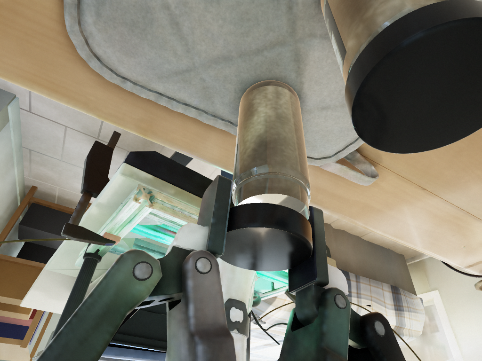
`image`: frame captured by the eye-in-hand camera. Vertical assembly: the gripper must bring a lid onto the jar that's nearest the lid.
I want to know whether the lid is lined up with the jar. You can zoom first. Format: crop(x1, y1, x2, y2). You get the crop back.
crop(190, 150, 350, 310)
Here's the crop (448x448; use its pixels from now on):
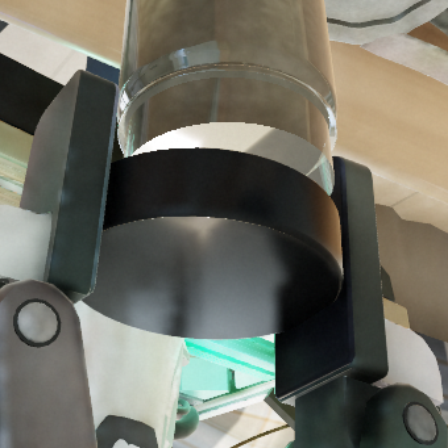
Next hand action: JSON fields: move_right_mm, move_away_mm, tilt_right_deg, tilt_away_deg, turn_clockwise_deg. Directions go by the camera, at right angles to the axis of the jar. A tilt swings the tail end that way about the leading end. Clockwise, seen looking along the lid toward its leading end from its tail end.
{"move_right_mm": 4.0, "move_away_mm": 0.8, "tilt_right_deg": 2, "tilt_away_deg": 1, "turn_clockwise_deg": 0}
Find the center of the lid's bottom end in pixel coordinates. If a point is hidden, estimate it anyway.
(202, 223)
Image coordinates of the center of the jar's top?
(226, 185)
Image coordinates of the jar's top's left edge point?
(121, 184)
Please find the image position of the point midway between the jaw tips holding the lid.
(203, 143)
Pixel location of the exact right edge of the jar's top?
(334, 185)
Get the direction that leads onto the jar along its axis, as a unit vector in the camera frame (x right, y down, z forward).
[0.05, -0.77, 0.63]
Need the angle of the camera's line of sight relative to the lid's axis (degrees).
59.9
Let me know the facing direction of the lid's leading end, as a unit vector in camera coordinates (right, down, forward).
[0.08, -0.77, 0.64]
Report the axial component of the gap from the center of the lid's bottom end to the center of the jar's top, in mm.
7.9
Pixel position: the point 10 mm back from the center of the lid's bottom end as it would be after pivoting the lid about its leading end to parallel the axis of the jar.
(202, 280)
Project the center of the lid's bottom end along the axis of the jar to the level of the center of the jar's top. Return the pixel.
(202, 182)
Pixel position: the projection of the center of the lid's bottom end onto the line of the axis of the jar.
(227, 226)
